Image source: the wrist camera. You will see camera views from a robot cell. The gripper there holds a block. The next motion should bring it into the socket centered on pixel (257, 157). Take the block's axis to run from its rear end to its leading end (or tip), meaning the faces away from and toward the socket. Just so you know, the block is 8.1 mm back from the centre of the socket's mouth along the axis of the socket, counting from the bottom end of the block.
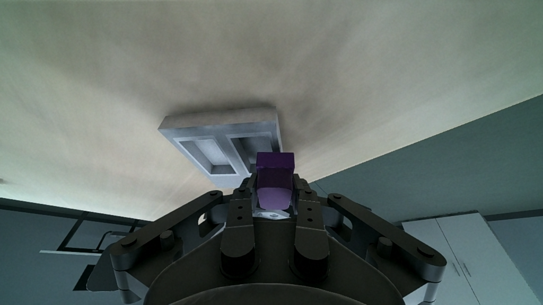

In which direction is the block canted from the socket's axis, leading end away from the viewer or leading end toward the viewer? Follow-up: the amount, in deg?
0°

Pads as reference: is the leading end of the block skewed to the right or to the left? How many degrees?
0°

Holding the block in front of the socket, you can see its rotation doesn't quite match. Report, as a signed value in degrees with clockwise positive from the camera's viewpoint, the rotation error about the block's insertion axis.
+8 degrees

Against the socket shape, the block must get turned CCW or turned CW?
CCW

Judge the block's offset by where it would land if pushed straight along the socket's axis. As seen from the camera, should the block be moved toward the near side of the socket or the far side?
near

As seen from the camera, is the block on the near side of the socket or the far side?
far

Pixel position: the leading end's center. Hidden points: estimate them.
(275, 169)

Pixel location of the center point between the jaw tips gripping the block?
(274, 184)

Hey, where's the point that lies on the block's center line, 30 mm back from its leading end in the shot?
(274, 198)

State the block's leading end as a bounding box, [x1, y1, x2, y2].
[257, 151, 294, 182]

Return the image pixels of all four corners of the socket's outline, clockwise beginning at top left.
(229, 138), (268, 135), (277, 172), (249, 173)

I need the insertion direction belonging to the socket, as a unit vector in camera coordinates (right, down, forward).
[0.05, -0.82, 0.58]

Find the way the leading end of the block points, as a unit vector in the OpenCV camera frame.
[0.03, -0.82, 0.57]

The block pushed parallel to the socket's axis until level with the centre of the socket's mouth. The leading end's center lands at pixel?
(275, 162)

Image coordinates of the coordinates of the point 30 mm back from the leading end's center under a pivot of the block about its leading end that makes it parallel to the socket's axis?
(273, 198)

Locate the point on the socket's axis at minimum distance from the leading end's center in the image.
(256, 164)
